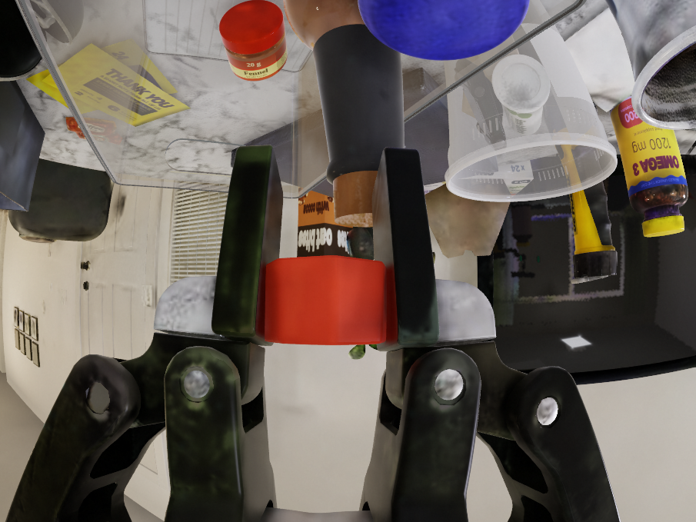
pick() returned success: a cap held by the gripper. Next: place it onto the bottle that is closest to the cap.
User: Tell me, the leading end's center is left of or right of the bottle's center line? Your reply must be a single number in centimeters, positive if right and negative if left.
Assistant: -1.02
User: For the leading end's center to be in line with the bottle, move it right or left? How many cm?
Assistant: right, 1.02 cm
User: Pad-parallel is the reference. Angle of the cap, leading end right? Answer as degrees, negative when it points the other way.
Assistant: 0
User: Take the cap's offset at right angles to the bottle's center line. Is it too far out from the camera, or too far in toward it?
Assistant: Too far in toward the camera, 29.9 mm.
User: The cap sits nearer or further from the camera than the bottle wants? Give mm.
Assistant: Nearer, 29.9 mm.
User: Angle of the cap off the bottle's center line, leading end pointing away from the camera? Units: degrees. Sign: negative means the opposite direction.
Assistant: 7
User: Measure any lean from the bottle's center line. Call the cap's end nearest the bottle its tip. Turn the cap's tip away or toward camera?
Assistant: toward
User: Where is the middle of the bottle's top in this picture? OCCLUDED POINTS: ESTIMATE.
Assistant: [369, 220]
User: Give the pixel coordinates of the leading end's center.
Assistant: [325, 269]
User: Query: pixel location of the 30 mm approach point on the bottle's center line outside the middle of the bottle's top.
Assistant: [370, 327]
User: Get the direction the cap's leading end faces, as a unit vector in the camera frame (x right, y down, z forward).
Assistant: [0.02, -0.96, 0.27]
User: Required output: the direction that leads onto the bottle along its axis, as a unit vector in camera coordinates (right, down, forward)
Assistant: [0.01, -0.99, 0.14]
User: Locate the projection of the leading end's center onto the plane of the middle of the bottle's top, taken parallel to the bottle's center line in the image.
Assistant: [325, 192]
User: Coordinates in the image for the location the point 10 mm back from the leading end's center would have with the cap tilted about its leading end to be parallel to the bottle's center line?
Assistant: [325, 321]
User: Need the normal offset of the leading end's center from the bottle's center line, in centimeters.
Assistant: 3.16 cm
